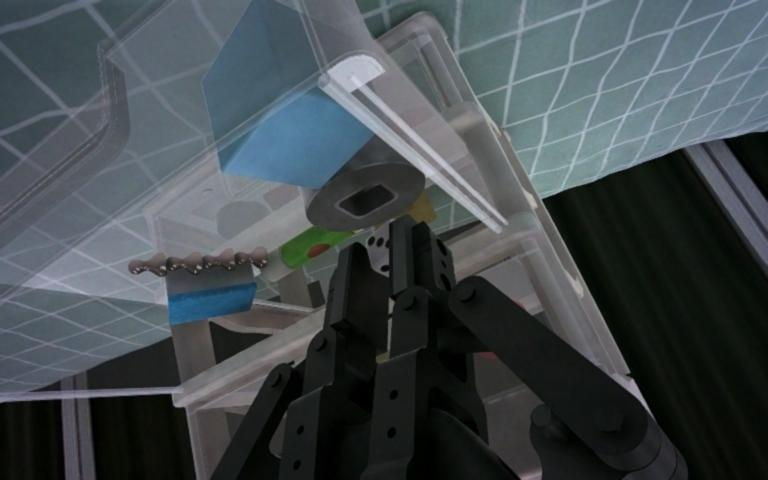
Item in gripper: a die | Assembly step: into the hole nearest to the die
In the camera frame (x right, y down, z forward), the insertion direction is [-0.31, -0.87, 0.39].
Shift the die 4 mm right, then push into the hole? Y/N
No. That move goes the wrong way. Swing the die's tail end 3° right and 20° farther from the camera, pivoting on its leading end. Roll it 13° clockwise, as seen from its tail end. Move the die 4 mm left. Then push it straight in.
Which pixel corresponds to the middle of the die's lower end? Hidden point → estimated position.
(390, 235)
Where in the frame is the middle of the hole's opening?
(367, 200)
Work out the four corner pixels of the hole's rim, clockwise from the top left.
(335, 204), (376, 181), (397, 197), (359, 217)
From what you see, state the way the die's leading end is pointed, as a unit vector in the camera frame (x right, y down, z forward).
[-0.20, -0.71, 0.68]
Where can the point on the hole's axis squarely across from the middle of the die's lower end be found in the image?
(381, 239)
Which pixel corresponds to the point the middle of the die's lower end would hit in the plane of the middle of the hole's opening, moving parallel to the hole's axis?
(376, 196)
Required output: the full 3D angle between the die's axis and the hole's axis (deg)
20°
